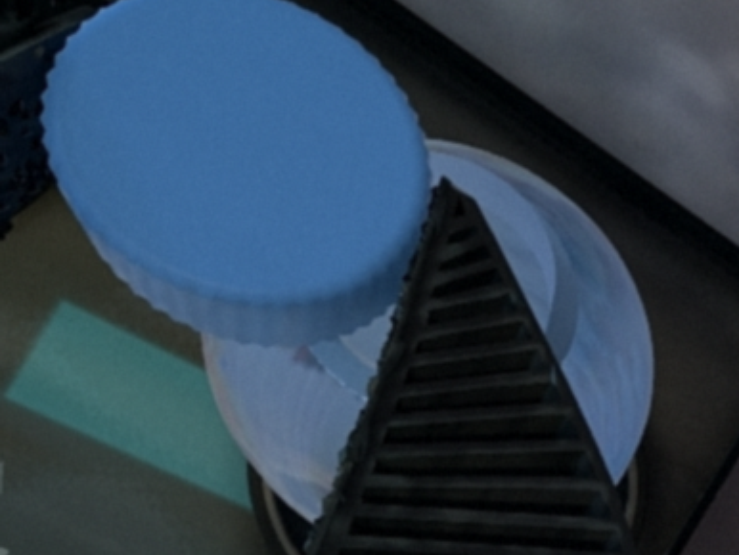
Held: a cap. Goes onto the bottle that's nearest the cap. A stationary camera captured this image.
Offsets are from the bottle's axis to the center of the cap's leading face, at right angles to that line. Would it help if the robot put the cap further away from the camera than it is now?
No

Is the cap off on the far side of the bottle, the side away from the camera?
Yes

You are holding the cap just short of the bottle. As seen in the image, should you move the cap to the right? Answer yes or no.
Yes

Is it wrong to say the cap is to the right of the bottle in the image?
Yes

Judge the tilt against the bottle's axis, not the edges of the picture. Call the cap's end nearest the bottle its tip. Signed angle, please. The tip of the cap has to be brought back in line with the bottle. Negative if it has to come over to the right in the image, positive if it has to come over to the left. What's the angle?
-4°
